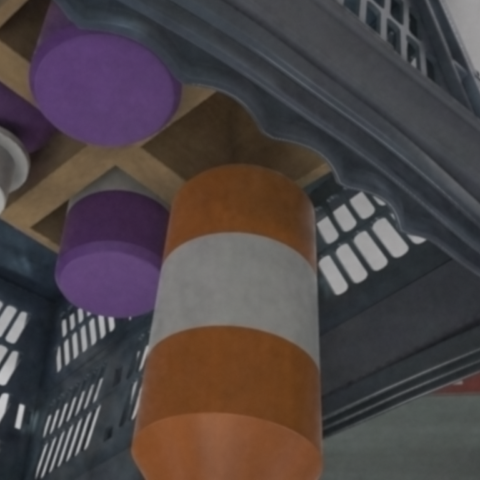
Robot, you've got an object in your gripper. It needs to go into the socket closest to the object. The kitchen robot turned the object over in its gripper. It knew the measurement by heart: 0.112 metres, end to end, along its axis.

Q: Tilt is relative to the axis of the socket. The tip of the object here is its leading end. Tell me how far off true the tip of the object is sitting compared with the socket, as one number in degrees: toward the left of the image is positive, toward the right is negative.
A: -4°
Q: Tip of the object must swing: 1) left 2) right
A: 1
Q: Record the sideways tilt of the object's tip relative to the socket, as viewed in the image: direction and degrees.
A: Right, 4°
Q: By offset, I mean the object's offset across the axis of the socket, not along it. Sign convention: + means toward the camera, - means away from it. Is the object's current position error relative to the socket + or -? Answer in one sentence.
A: The error is +.
